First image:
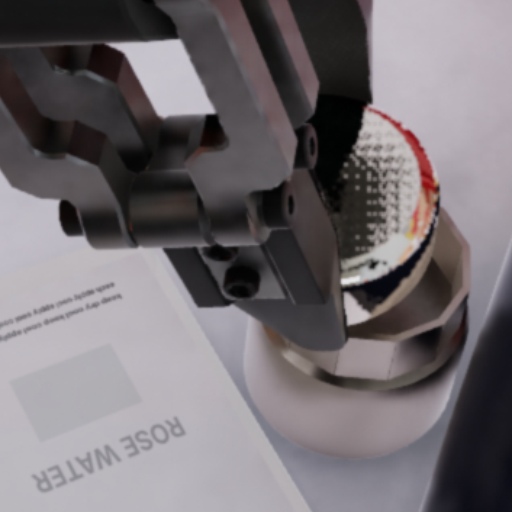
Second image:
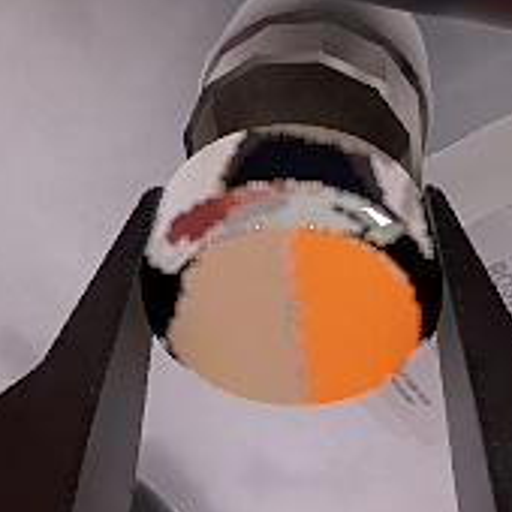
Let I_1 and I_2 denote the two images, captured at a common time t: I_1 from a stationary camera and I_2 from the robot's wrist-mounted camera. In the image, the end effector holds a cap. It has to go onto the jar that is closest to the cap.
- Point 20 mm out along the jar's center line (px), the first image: [387, 185]
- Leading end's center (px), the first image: [320, 227]

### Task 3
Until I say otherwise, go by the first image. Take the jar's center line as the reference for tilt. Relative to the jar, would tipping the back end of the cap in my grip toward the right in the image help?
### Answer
Yes

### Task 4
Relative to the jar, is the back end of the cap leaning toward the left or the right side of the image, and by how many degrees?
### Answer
Toward the left side, 4 degrees

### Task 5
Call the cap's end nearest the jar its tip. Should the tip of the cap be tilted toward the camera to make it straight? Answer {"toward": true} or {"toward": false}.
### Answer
{"toward": true}

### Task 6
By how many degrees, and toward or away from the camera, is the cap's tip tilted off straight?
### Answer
7 degrees, away from the camera.

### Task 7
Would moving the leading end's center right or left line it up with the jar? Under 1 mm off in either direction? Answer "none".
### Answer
Right

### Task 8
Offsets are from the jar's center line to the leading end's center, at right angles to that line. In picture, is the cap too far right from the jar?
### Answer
No
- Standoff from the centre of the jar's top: 5.1 mm
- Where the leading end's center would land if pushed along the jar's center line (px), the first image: [317, 244]
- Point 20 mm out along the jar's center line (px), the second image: [278, 254]
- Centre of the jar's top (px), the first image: [372, 257]
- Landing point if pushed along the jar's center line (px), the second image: [296, 216]
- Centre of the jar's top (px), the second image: [300, 162]
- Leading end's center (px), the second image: [291, 238]
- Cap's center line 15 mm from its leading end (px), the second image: [289, 323]

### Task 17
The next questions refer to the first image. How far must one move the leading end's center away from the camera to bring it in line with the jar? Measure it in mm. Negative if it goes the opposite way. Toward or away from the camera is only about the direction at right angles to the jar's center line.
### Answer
-0.5

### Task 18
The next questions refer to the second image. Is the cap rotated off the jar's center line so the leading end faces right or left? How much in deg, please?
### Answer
Left, 8°

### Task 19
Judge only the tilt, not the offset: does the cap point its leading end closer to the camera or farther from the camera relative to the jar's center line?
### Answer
Closer
